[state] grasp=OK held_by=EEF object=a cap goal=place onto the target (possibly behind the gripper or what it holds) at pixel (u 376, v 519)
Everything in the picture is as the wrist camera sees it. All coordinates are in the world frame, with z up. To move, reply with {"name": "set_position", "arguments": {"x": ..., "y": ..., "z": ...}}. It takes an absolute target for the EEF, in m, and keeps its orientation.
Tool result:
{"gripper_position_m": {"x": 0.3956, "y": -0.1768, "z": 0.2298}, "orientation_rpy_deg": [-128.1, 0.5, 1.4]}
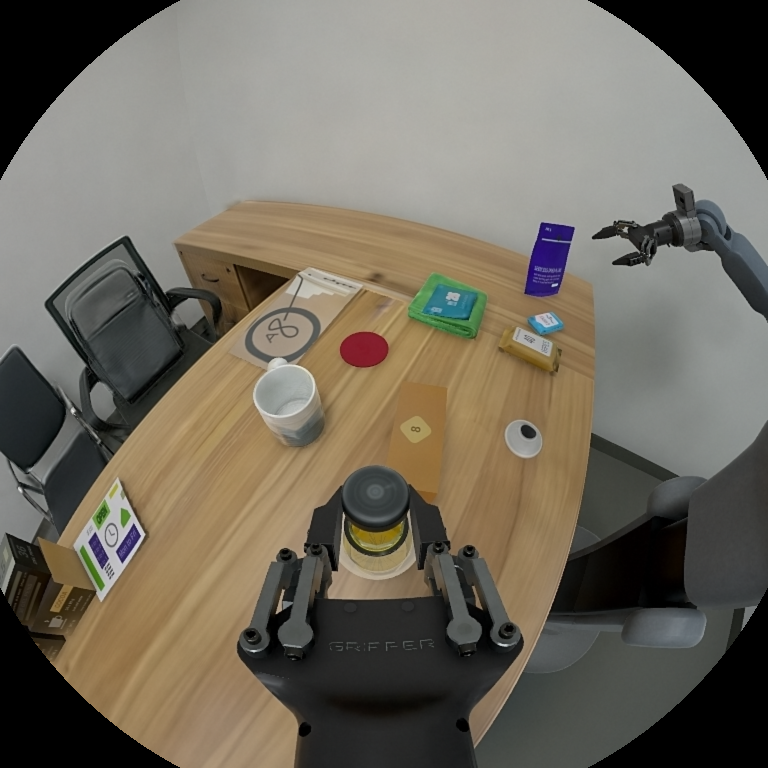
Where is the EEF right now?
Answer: {"x": 0.3956, "y": -0.1768, "z": 0.2298}
